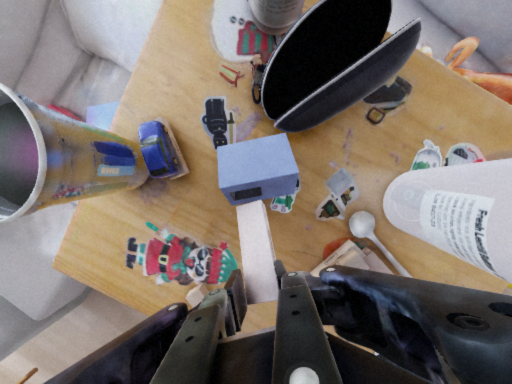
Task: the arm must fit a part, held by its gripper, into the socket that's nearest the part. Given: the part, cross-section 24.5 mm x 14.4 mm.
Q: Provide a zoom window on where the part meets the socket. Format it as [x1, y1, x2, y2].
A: [170, 150, 360, 340]
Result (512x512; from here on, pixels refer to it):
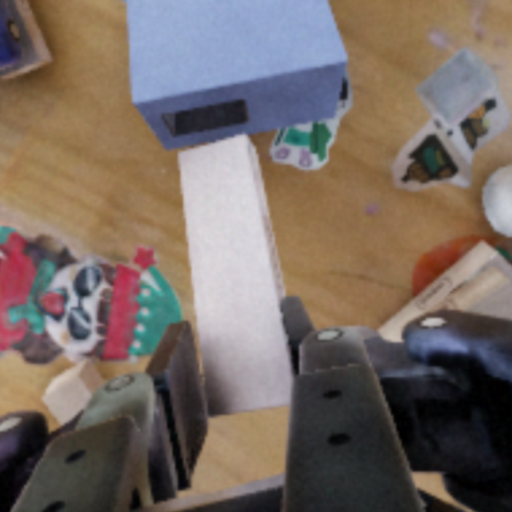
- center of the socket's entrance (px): (207, 118)
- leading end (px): (217, 149)
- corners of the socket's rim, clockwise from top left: (163, 115), (242, 99), (246, 121), (175, 135)
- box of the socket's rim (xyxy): [163, 99, 246, 135]
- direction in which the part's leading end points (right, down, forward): [-0.16, -0.87, 0.47]
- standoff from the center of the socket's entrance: 12.1 mm
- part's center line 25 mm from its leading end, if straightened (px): (228, 220)

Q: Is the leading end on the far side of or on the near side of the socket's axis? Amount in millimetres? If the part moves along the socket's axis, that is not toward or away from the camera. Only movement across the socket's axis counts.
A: 1.2 mm to the far side

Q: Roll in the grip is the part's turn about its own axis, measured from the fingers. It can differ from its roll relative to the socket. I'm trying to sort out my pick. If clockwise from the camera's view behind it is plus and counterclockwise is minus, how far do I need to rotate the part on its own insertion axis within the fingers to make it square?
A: 11°

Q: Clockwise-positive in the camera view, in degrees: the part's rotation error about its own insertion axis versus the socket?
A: -10°

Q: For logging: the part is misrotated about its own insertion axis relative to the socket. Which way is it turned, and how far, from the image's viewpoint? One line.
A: counterclockwise 10 degrees

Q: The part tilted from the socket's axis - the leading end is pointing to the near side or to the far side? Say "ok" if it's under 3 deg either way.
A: ok

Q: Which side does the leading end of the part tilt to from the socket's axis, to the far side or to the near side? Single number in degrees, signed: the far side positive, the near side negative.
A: 0

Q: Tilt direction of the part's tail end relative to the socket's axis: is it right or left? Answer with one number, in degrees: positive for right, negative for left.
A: 0

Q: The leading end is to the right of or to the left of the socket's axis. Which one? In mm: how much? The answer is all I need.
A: 2.1 mm right

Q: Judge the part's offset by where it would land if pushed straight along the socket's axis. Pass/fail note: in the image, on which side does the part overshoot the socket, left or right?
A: Right

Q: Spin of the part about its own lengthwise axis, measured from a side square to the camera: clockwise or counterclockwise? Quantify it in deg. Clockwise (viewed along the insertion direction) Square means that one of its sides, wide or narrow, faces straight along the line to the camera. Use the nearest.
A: 15 deg counterclockwise
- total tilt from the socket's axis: 1 deg
